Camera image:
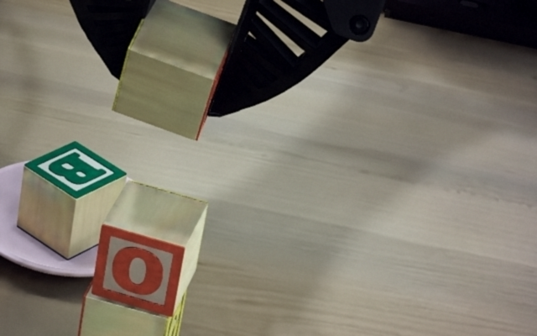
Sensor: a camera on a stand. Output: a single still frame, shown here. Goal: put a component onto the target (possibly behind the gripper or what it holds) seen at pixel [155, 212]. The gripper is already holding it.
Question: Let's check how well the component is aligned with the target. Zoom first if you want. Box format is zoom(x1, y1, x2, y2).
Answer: zoom(30, 6, 360, 336)
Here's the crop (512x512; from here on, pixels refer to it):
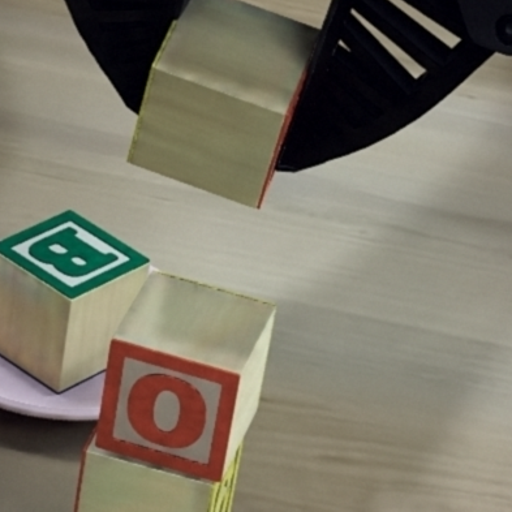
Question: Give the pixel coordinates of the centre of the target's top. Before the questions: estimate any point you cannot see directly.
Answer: (195, 321)
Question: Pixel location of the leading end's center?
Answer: (211, 143)
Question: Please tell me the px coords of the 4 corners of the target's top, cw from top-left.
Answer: (151, 268), (277, 303), (240, 376), (109, 339)
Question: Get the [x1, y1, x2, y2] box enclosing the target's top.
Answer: [109, 268, 277, 376]
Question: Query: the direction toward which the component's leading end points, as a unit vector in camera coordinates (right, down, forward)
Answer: [-0.24, 0.67, 0.70]
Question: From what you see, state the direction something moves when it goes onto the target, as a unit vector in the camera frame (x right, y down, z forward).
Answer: [-0.17, 0.83, 0.53]
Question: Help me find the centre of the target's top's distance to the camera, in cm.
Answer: 66.2 cm
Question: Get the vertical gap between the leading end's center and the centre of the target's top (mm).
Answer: 33.3 mm
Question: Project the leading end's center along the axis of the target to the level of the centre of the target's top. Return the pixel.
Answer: (190, 271)
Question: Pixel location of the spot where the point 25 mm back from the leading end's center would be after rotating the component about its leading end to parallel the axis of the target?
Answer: (228, 43)
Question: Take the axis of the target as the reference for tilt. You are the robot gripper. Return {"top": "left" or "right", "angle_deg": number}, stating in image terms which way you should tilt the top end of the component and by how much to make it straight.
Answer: {"top": "left", "angle_deg": 5}
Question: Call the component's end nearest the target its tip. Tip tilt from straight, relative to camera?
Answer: 13° away from the camera.
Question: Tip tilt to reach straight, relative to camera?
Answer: 13° toward the camera.
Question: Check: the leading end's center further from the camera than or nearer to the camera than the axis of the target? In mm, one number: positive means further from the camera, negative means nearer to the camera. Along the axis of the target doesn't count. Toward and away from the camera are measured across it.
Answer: 19.3
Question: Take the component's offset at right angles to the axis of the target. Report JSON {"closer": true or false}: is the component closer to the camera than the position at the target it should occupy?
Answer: {"closer": false}
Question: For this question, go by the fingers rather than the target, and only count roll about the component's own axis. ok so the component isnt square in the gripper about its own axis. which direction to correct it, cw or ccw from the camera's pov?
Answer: cw
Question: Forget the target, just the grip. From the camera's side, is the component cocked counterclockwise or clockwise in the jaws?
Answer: counterclockwise
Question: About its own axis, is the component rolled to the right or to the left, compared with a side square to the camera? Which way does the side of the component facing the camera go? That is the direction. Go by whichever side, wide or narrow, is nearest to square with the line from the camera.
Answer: Left
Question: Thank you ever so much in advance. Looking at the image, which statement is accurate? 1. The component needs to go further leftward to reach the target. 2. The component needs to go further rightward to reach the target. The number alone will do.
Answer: 2
